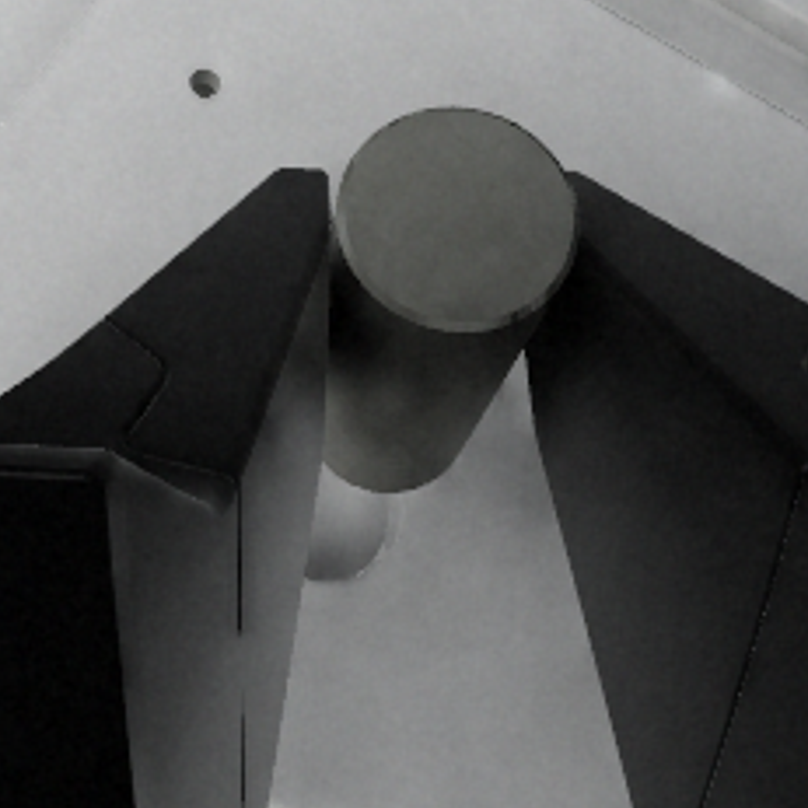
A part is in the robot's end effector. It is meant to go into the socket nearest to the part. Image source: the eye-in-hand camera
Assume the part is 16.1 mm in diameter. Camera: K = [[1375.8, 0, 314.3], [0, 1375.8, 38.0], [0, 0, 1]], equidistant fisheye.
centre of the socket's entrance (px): [326, 505]
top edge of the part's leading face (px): [385, 337]
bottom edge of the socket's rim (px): [326, 581]
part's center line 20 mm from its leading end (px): [410, 352]
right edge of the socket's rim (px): [402, 506]
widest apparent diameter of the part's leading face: 164 px
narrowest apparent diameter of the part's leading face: 156 px
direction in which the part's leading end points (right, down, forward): [-0.05, 0.51, 0.86]
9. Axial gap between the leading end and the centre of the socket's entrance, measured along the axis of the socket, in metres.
Can't tell exactly from nearly end-on: about 0.0090 to 0.0260 m. A side view would settle it.
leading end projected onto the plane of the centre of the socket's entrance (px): [344, 453]
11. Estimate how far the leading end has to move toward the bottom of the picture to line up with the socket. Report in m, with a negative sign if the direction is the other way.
0.0060
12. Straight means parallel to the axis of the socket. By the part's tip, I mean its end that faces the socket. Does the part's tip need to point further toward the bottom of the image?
No
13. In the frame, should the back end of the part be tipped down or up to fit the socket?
down
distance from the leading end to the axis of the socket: 0.0063 m
